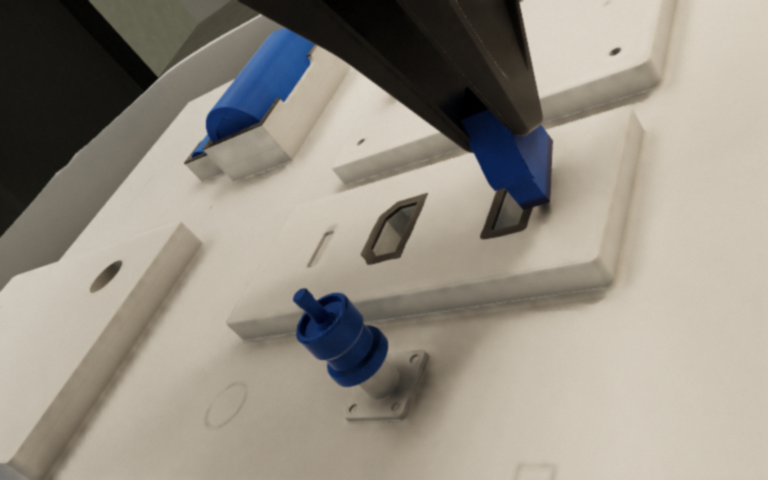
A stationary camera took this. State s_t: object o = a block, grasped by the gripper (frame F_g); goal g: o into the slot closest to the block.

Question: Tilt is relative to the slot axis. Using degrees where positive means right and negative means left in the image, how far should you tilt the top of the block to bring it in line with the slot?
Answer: 3.9°

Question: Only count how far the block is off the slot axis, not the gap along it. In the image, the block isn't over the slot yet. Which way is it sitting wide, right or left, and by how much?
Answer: Right, 7.4 mm

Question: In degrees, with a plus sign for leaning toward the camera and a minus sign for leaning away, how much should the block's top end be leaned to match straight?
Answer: -8.9°

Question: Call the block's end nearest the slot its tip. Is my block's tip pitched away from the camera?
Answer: Yes.

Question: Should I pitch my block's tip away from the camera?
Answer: No.

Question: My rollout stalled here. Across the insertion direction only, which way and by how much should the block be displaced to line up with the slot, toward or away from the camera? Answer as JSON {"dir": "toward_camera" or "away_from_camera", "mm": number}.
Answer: {"dir": "away_from_camera", "mm": 4.3}

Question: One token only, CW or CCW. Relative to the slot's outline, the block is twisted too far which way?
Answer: CCW

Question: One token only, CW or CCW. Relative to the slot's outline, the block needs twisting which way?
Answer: CW
